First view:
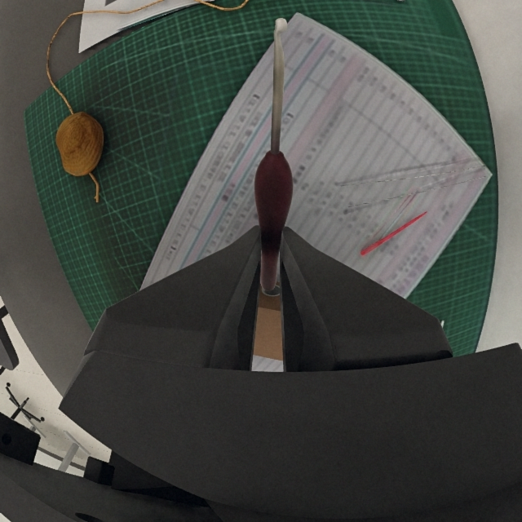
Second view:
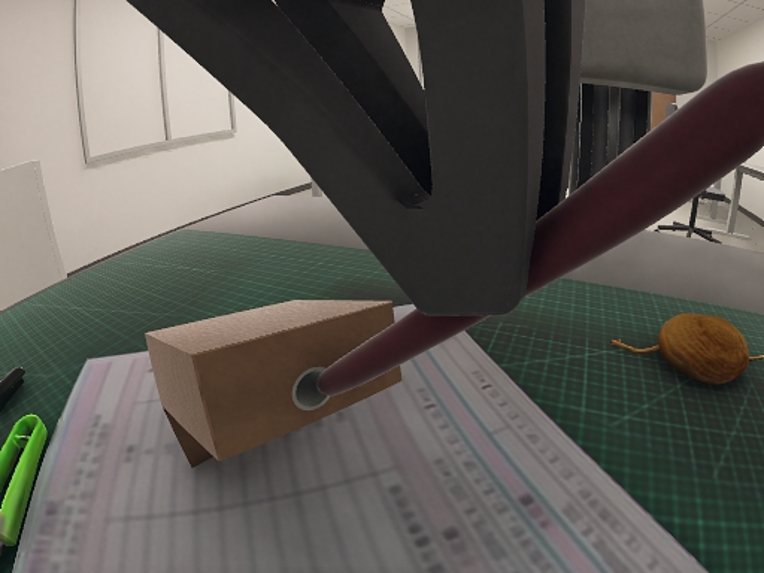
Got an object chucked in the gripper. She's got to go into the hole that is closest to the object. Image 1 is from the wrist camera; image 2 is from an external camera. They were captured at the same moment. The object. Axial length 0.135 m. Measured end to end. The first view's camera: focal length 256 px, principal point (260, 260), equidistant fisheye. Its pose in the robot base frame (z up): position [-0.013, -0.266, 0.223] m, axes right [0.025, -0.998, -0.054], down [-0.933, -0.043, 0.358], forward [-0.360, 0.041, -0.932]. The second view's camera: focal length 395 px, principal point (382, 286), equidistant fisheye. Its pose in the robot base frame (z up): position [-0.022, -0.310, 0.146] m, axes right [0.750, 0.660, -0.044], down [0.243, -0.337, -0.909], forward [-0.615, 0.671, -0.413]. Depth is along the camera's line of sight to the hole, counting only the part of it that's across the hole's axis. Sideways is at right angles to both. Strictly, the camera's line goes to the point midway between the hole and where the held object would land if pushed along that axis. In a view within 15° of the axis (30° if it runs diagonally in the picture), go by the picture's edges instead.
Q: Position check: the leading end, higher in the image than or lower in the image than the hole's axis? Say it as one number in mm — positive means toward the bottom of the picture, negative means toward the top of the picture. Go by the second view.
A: -1.8
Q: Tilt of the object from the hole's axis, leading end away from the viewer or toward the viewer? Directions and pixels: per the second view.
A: away
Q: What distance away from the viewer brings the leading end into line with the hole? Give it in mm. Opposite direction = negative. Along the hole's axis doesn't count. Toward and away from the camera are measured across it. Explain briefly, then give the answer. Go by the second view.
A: The second view: leading end at (327, 384), hole at (313, 388)
The first view: leading end at (268, 287), hole at (272, 290)
Let g be the gap along the axis, d the offset away from the second view's camera, and s the offset downward in the second view
s ≈ -1.8 mm
In the second view it looks 2.8 mm out along the axis: 0.6 g + 0.8 d + 0.01 s = 2.8
In the first view it looks -2.6 mm across the axis (right is positive): -0.75 d + 0.66 s = -2.6
Solving: g = 2.2 mm, d = 1.9 mm
So: -1.9
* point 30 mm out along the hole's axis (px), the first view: (274, 249)
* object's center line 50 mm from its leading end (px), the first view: (270, 246)
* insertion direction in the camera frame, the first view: [-0.01, 0.80, 0.61]
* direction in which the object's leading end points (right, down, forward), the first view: [0.00, 0.44, 0.90]
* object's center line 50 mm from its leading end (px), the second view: (468, 300)
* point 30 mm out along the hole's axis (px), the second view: (407, 415)
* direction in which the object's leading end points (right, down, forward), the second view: [-0.51, 0.43, 0.74]
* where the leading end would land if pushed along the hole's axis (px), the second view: (321, 383)
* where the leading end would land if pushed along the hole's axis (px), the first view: (267, 290)
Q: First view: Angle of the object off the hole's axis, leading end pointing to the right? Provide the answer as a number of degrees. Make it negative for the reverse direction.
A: -1
